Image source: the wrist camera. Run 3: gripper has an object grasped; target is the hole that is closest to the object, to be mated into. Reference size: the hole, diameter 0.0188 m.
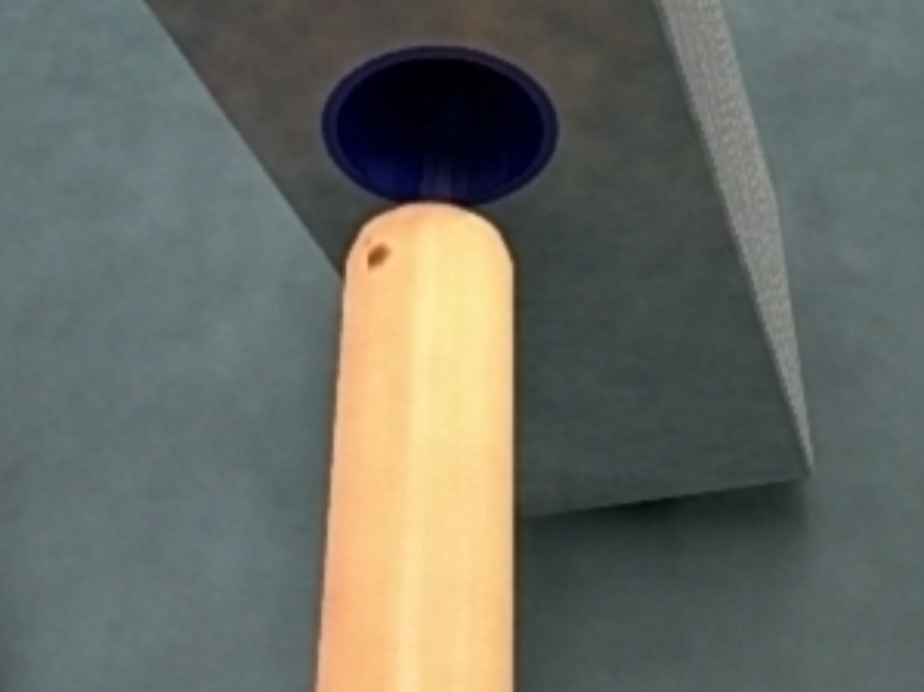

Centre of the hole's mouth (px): (439, 133)
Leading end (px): (431, 224)
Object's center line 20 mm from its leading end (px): (424, 421)
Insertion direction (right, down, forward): [0.05, -0.82, 0.57]
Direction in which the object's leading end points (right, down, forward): [0.04, -0.87, 0.49]
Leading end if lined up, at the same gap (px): (437, 186)
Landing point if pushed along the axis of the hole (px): (433, 171)

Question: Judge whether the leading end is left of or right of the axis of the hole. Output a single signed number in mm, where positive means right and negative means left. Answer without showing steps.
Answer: -0.4

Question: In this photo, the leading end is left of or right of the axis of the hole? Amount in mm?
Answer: Left, 0.4 mm

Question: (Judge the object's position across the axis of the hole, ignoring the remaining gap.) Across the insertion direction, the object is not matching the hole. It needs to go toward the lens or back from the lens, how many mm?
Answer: Toward the lens, 5.3 mm.

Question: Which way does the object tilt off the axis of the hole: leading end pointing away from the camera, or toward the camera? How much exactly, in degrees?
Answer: Toward, 5°

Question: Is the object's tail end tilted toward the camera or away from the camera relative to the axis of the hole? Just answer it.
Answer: Away
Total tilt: 5°
